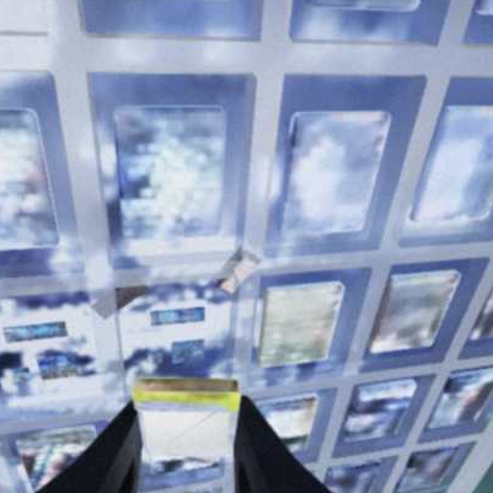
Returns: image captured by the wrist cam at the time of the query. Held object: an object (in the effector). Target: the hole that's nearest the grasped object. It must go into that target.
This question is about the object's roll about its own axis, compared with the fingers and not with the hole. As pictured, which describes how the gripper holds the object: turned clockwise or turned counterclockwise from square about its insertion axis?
It's held turned counterclockwise from square.
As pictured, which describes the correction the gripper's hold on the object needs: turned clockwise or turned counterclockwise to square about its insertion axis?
It needs to be turned clockwise.
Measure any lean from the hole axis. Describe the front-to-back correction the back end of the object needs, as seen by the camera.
Leaning toward the camera
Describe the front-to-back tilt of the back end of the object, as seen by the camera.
Leaning away from the camera
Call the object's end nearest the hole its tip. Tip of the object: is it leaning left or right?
Right.
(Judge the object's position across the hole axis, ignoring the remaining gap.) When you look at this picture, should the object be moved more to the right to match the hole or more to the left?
right
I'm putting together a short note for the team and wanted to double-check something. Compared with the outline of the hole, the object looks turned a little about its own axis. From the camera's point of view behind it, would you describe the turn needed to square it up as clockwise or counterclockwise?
Clockwise
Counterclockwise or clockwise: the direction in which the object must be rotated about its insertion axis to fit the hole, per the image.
clockwise
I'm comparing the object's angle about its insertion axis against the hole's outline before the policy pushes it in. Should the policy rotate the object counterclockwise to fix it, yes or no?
No.
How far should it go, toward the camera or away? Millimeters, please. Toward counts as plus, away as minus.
+4.8 mm
